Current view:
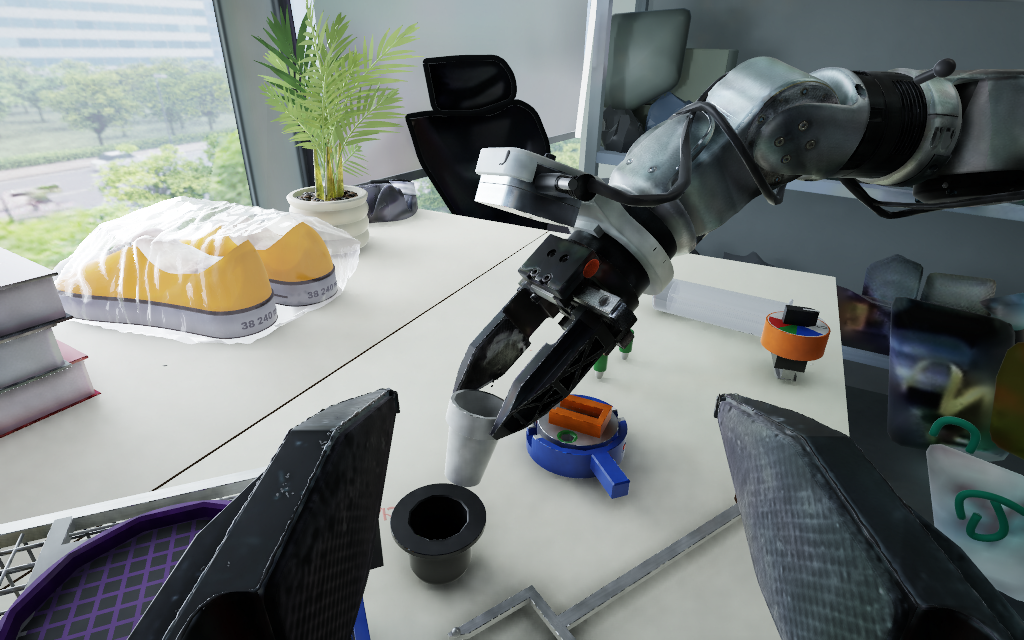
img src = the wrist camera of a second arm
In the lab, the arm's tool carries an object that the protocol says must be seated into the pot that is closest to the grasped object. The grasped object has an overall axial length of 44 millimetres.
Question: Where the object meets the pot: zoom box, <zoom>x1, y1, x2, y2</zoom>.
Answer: <zoom>360, 330, 580, 550</zoom>
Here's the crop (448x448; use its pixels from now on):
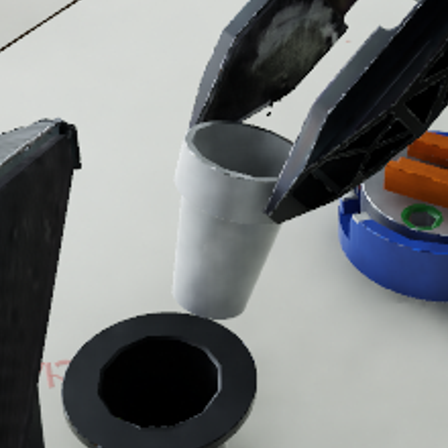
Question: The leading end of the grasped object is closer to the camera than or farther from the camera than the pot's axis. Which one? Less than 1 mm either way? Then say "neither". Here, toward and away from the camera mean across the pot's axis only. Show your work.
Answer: Lower end at [209, 297], pot at [160, 379]
Gap along the axis ≈ 13.2 mm
Pushed straight in, it lands at [210, 335]
Its miss has a component of 39.9 px farther from the camera
Scale that way ≈ 2.78 px/mm
Offset = 39.9 / 2.78 = 14.4 mm
Answer: Farther
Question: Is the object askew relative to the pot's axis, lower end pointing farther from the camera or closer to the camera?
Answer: Closer
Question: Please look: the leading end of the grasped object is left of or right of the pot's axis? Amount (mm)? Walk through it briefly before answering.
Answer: Lower end at [209, 297], pot at [160, 379]
Gap along the axis ≈ 13.2 mm
Pushed straight in, it lands at [210, 335]
Its miss has a component of 51.6 px right
Scale that way ≈ 3.82 px/mm
Offset = 51.6 / 3.82 = 13.5 mm
Answer: Right, 13.5 mm
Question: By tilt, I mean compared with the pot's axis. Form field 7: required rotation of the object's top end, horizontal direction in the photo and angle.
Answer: Left, 14°
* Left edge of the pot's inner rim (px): [99, 383]
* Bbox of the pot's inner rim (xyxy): [100, 336, 218, 425]
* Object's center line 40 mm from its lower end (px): [244, 163]
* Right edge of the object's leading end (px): [246, 303]
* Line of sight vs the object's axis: 58°
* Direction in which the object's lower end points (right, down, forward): [-0.25, 0.93, 0.27]
